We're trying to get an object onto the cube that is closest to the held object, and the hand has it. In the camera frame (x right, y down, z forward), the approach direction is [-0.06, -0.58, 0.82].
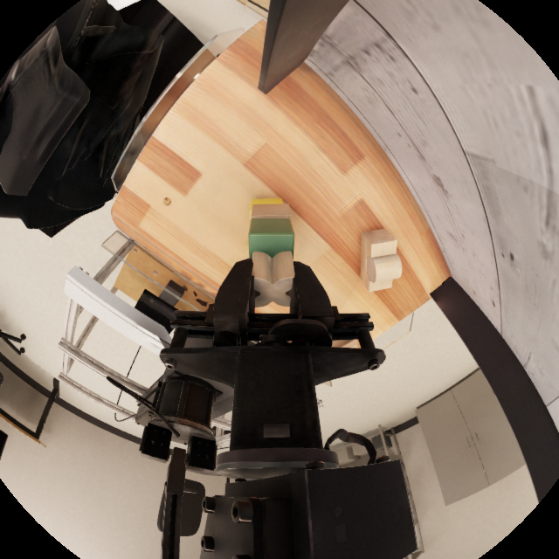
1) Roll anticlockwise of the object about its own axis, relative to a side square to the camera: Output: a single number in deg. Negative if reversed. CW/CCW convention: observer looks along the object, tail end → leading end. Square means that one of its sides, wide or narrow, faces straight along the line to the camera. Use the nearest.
-1
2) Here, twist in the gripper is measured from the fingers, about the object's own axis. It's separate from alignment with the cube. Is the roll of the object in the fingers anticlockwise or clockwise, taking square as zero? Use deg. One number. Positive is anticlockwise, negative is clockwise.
2
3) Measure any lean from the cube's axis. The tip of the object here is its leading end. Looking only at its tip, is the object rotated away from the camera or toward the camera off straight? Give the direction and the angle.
Toward the camera, 8°
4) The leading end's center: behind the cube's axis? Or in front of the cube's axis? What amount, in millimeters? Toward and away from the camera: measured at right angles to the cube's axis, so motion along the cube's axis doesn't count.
7.2 mm behind
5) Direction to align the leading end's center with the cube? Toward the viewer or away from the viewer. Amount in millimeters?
7.2 mm toward
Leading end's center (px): [271, 266]
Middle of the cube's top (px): [271, 254]
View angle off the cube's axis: 29 degrees
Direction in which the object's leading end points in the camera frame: [-0.04, -0.68, 0.73]
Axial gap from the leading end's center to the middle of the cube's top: 2.5 mm
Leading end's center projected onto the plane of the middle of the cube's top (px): [271, 264]
